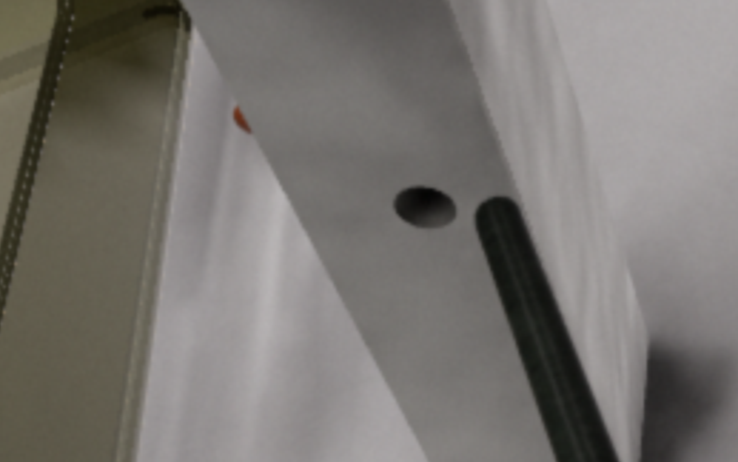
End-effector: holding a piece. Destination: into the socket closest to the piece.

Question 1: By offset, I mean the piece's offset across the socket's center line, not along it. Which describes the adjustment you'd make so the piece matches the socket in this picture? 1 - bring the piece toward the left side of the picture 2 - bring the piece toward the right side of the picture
1
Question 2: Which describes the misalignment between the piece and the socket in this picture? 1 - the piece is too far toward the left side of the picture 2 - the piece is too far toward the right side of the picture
2
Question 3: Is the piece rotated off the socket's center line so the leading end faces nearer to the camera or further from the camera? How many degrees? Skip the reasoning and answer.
further, 8°
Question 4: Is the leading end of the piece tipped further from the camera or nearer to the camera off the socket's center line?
further
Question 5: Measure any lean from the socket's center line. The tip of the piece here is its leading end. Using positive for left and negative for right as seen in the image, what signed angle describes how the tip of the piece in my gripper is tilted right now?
21°
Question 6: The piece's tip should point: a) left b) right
b
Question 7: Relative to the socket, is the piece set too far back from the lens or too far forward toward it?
Too far forward toward the lens, 6.5 mm.
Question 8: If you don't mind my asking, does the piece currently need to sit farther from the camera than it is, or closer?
farther
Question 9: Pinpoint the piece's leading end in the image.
[494, 207]
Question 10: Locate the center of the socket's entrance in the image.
[425, 207]
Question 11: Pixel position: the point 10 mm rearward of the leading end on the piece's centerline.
[527, 296]
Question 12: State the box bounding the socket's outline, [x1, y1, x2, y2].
[393, 186, 456, 228]
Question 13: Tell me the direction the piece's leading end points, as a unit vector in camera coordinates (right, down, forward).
[-0.30, -0.67, 0.68]
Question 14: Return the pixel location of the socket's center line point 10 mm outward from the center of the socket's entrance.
[405, 301]
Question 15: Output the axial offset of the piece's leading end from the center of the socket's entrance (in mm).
4.1 mm
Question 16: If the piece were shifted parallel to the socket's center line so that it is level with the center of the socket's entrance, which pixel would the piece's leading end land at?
[500, 169]
